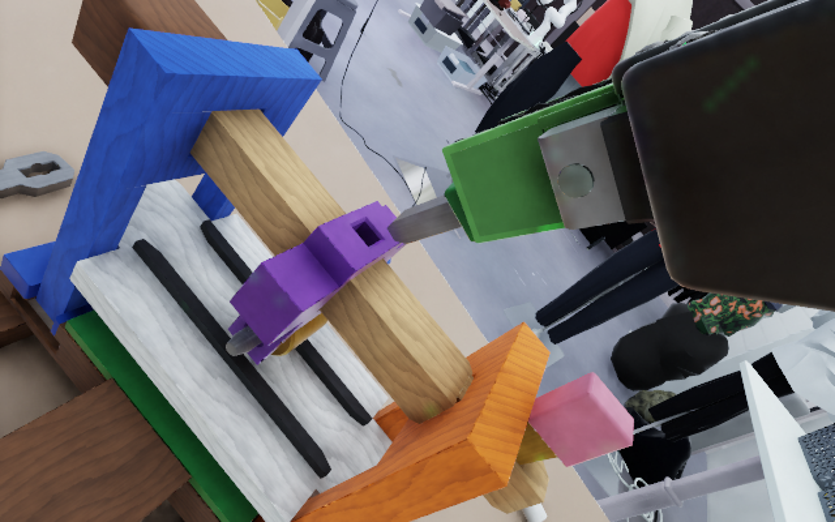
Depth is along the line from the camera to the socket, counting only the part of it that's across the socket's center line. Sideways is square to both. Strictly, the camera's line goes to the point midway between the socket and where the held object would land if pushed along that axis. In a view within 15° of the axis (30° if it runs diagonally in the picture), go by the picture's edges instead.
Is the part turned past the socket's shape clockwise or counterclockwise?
counterclockwise

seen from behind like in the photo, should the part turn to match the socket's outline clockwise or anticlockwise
clockwise

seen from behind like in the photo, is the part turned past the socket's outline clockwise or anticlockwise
anticlockwise

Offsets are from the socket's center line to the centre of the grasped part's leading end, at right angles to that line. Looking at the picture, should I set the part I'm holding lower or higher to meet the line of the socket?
higher

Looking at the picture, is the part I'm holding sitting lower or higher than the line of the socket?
lower

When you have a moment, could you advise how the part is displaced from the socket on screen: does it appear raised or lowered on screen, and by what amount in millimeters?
Lowered, 5.6 mm

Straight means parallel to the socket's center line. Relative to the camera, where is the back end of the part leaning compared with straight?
Toward the camera

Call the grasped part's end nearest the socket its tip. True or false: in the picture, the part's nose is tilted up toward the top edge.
True

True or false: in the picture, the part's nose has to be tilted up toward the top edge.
False

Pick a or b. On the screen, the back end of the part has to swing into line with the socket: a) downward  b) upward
b

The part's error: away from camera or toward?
Toward the camera.
